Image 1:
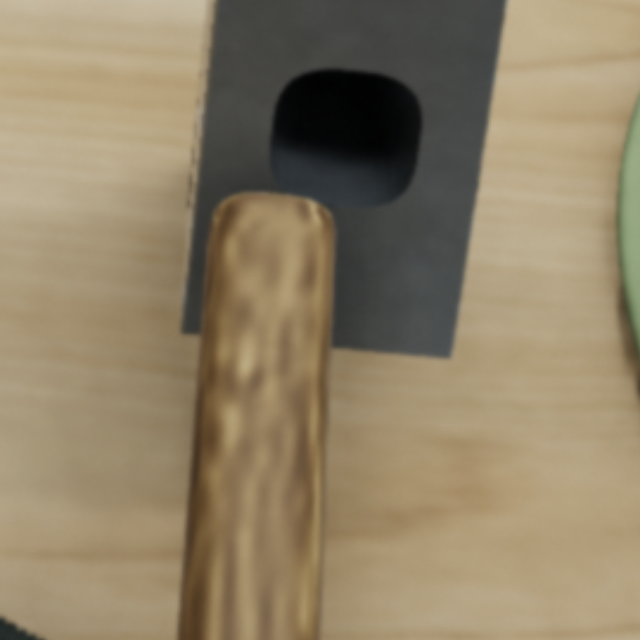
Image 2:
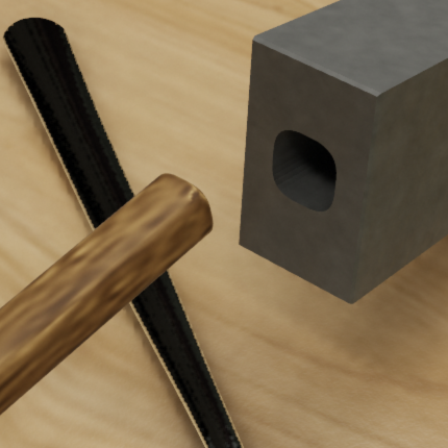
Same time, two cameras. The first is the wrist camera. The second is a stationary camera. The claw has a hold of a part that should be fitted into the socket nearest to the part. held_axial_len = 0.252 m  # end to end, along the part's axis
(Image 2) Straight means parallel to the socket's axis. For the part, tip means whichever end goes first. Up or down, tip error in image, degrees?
Up 11°
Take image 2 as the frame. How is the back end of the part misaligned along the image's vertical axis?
Tilted down
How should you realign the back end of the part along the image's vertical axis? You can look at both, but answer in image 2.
Tilt it up
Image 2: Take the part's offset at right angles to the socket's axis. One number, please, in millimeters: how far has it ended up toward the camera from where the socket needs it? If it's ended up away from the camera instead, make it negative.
-3.1 mm
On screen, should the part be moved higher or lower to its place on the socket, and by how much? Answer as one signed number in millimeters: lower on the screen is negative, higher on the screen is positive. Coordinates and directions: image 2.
-3.4 mm
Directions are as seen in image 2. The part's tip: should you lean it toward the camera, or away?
away
